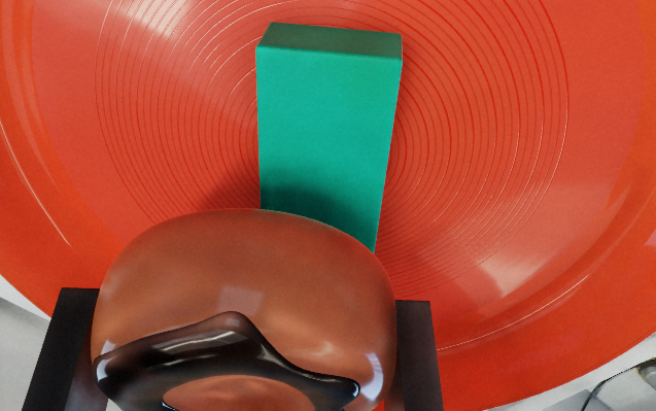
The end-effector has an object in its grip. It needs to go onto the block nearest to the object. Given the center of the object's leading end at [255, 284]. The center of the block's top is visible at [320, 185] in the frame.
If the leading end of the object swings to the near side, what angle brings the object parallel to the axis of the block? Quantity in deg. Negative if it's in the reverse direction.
-13
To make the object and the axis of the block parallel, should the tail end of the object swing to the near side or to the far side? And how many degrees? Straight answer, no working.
13° to the near side
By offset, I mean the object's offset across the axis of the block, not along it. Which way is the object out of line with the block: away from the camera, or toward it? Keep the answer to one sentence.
It is out of line away from the camera.
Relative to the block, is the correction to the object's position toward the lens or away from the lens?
Toward the lens
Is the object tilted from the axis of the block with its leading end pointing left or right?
Left
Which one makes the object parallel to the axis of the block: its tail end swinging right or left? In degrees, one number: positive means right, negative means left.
-8
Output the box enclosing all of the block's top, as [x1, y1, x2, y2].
[252, 45, 404, 287]
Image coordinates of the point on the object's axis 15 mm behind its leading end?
[249, 349]
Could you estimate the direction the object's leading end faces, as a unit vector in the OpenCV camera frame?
[0.00, -0.78, 0.62]
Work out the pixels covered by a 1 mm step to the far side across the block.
3.7
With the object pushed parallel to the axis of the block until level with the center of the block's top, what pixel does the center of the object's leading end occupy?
[268, 239]
